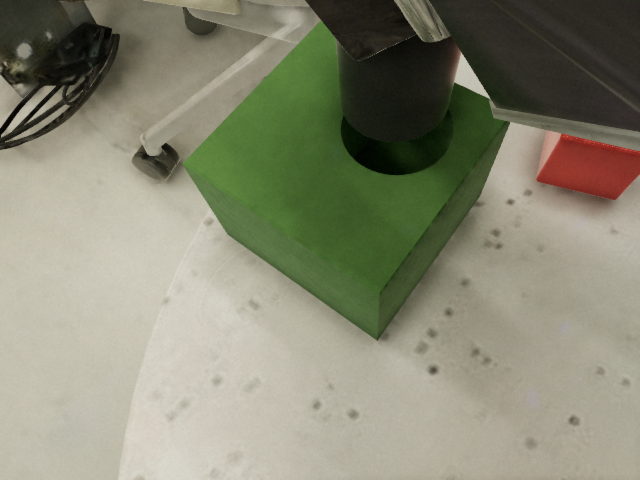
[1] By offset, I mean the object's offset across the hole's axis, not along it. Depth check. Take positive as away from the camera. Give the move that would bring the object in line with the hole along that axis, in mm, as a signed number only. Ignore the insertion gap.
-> -7.3
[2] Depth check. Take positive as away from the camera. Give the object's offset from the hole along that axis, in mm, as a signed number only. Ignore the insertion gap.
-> +7.3
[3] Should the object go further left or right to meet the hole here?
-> right
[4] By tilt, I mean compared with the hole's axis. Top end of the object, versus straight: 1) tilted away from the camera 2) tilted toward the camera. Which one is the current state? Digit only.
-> 1
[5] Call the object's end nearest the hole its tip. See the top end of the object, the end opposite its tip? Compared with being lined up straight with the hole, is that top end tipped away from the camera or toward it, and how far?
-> Away from the camera, 2 degrees.
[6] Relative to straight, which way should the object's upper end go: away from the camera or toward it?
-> Its upper end should go toward the camera.
